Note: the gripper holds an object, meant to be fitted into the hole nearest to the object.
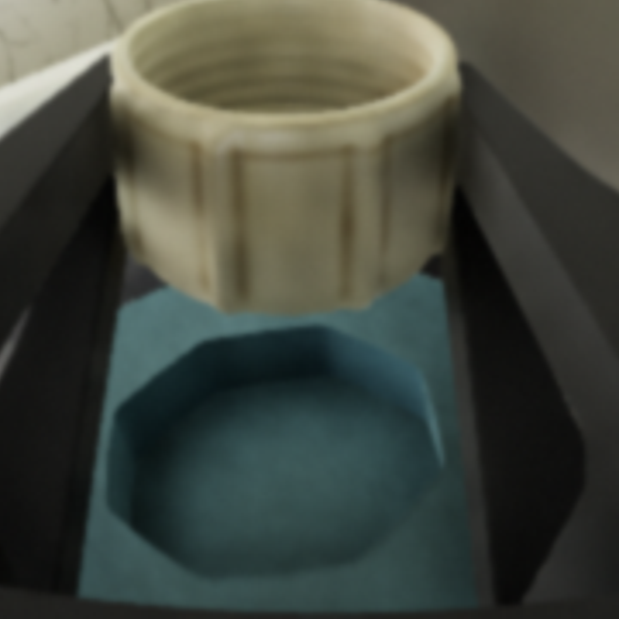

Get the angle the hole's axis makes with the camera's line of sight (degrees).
40

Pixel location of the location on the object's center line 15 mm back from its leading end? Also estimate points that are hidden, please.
[284, 123]

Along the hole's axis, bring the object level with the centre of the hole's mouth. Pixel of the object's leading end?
[315, 362]

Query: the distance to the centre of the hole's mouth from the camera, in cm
13.0 cm

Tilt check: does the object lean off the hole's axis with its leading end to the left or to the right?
Left

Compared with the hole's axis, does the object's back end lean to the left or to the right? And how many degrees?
9° right

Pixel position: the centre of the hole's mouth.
[269, 441]

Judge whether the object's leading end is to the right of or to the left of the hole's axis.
Right

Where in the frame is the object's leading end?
[286, 231]

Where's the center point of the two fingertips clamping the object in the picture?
[287, 100]

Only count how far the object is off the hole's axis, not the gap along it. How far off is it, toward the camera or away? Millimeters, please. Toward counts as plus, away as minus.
-12.0 mm

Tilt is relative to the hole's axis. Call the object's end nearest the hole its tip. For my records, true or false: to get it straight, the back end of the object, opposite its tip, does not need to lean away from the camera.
True

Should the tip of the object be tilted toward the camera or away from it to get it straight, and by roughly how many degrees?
Away from the camera, 4°
